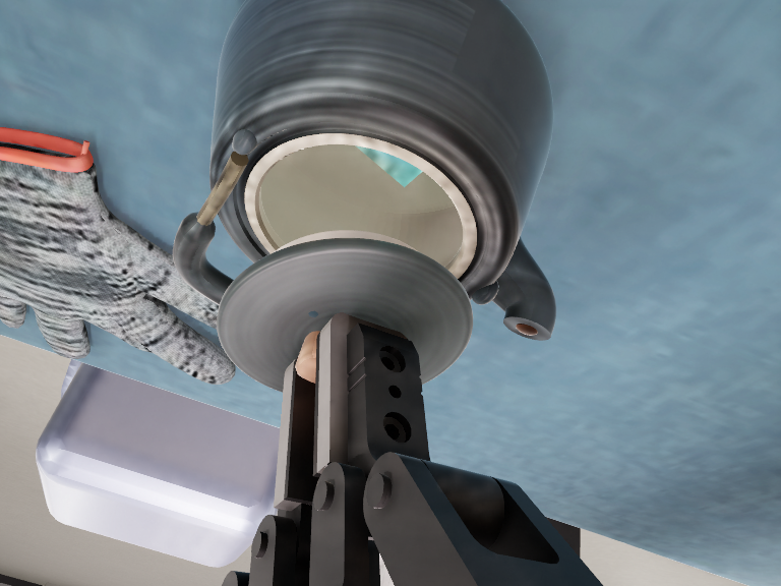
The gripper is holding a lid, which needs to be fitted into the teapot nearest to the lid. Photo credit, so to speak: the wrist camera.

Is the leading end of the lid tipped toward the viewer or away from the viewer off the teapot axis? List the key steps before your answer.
Leading end at [346, 297]
10 mm back along its center line: [346, 328]
If it were straight, that would be at [337, 329]
The difference has a component of 2.3 px toward the viewer
At about 2.19 px/mm, that's 2.3 / 2.19 = 1.1 mm
Its back end leans asin(1.1 / 10) = 6° that way, so its leading end points away from the viewer
Answer: Away

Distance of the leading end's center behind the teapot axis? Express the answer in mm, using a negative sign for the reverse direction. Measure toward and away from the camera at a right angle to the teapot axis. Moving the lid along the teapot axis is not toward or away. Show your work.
Leading end at [346, 297], teapot at [358, 230]
Gap along the axis ≈ 12.8 mm
Pushed straight in, it lands at [357, 259]
Its miss has a component of 28.3 px away from the viewer
Scale that way ≈ 2.48 px/mm
Offset = 28.3 / 2.48 = 11.4 mm
Answer: 11.4

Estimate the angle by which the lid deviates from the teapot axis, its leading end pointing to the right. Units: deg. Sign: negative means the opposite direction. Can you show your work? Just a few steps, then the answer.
Leading end at [346, 297]
10 mm back along its center line: [346, 328]
If it were straight, that would be at [337, 329]
The difference has a component of 9.2 px to the right
At about 4.09 px/mm, that's 9.2 / 4.09 = 2.2 mm
Its back end leans asin(2.2 / 10) = 13° that way, so its leading end points to the left
Answer: -13

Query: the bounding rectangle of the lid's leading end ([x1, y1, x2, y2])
[250, 229, 440, 351]

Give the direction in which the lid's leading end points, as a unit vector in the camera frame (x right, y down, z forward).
[-0.06, -0.76, 0.65]

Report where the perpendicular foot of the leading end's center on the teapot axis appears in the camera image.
[347, 268]
